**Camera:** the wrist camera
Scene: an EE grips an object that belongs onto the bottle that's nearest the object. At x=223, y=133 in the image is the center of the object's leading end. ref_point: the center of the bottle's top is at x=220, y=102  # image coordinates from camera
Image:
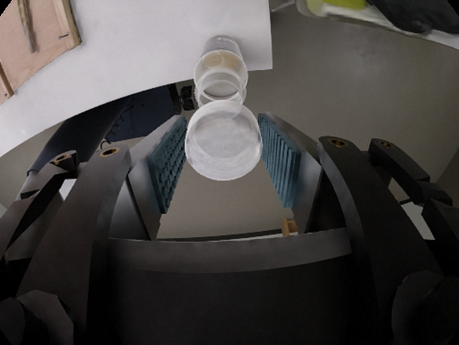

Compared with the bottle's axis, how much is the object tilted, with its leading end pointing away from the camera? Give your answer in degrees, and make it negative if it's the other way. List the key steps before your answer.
Leading end at x=223, y=133
20 mm back along its center line: x=223, y=150
If it were straight, that would be at x=224, y=157
The difference has a component of 6.0 px towards the camera
At about 1.44 px/mm, that's 6.0 / 1.44 = 4.2 mm
Its tail end leans asin(4.2 / 20) = 12° that way, so its leading end points away from the camera
Final answer: +12
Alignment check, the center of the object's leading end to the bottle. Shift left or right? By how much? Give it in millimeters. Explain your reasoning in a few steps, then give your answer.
Leading end at x=223, y=133, bottle at x=220, y=102
Gap along the axis ≈ 37.9 mm
Pushed straight on, it lands at x=222, y=103
Its miss has a component of 2.3 px right
Scale that way ≈ 1.34 px/mm
Offset = 2.3 / 1.34 = 1.7 mm
Final answer: left, 1.7 mm
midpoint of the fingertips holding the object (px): x=222, y=132
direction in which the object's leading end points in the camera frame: [-0.03, -0.59, 0.80]
